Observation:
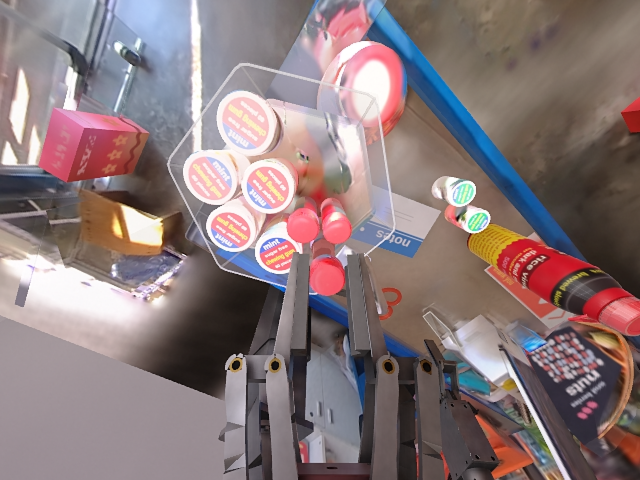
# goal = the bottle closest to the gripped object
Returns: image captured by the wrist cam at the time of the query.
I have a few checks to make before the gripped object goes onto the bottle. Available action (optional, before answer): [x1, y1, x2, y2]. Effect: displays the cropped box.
[290, 210, 390, 310]
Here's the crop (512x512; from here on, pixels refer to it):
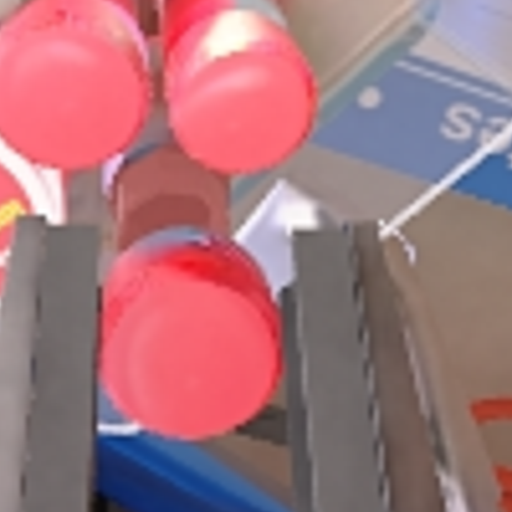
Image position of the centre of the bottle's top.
(172, 236)
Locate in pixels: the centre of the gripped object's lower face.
(185, 309)
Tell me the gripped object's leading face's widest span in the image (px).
174 px
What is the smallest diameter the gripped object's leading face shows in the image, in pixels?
161 px
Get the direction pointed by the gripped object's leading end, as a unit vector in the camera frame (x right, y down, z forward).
[-0.01, -0.24, 0.97]
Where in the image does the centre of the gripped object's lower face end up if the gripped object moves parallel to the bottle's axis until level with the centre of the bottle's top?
(174, 203)
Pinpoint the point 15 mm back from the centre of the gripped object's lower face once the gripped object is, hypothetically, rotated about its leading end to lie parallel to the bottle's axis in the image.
(191, 363)
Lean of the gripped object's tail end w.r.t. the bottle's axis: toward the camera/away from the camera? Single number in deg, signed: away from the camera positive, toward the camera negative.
-10
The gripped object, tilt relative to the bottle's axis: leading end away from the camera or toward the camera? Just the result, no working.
away
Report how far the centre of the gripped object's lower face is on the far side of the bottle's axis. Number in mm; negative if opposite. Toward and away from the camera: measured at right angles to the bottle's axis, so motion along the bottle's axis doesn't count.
-7.5
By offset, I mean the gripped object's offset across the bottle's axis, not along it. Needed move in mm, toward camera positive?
-7.5 mm
